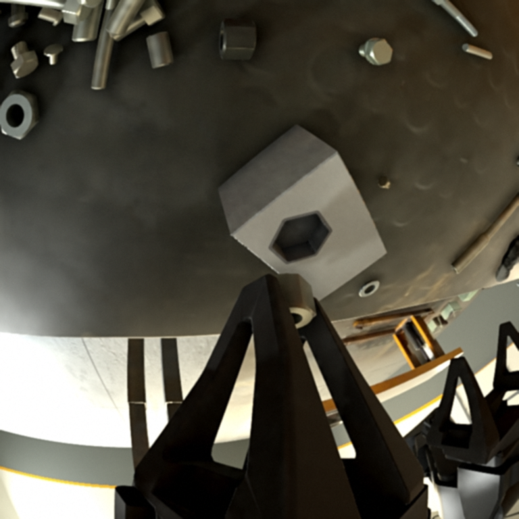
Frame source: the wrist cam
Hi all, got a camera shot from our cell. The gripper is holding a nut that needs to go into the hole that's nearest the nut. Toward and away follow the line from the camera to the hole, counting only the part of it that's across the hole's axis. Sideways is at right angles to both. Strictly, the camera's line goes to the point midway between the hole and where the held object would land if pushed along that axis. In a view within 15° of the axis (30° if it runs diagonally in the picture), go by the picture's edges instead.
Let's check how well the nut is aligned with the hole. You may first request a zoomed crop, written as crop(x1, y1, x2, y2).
crop(170, 180, 360, 370)
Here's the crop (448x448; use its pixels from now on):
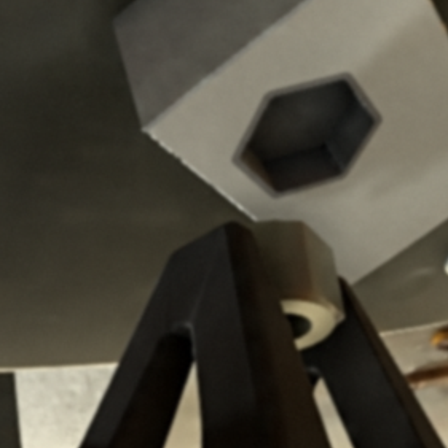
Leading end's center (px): (268, 252)
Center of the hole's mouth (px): (309, 139)
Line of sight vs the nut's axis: 56°
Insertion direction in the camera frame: [-0.25, -0.67, 0.70]
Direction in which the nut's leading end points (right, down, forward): [-0.04, -0.76, 0.64]
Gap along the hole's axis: 0.7 cm
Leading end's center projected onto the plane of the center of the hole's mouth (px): (254, 220)
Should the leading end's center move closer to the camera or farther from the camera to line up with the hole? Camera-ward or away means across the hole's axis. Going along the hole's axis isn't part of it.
Closer
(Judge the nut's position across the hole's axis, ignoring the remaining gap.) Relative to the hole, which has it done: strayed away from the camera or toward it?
away
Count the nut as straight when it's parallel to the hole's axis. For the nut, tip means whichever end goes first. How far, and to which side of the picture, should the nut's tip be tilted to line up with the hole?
14° to the left
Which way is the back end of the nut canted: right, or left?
It's canted left.
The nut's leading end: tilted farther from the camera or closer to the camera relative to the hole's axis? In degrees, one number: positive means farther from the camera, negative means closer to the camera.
-1
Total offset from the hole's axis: 1.7 cm
